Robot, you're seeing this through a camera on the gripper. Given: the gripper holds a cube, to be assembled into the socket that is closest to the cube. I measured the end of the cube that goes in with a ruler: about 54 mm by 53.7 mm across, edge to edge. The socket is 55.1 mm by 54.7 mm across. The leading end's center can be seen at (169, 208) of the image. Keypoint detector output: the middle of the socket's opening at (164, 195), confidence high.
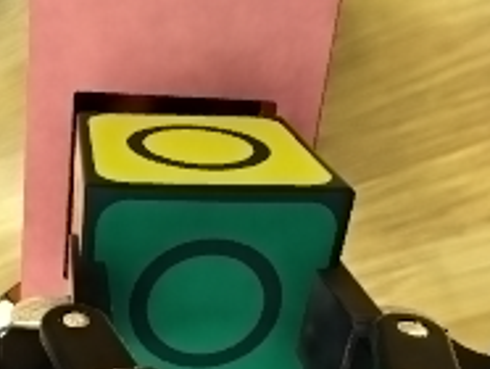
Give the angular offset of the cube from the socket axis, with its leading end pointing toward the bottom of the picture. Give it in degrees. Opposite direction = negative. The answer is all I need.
-7.3
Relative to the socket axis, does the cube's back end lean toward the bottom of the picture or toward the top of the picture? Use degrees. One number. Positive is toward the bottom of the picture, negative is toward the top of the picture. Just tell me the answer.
7.3
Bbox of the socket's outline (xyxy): [62, 90, 278, 291]
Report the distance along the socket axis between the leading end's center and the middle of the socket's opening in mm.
Can't tell exactly when looking along the axis: about 0 to 20 mm. A look from the side would help.
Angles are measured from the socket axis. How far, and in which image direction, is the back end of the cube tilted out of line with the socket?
3.3° to the right
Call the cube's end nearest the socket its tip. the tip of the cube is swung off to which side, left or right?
left
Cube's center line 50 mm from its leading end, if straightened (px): (189, 268)
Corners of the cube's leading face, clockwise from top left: (76, 110), (283, 115), (252, 294), (69, 290)
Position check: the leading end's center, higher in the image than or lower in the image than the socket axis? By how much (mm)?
Lower, 2.3 mm
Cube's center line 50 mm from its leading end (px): (201, 295)
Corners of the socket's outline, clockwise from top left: (73, 90), (278, 101), (248, 291), (62, 279)
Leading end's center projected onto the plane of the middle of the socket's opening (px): (168, 203)
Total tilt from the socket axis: 8.0°
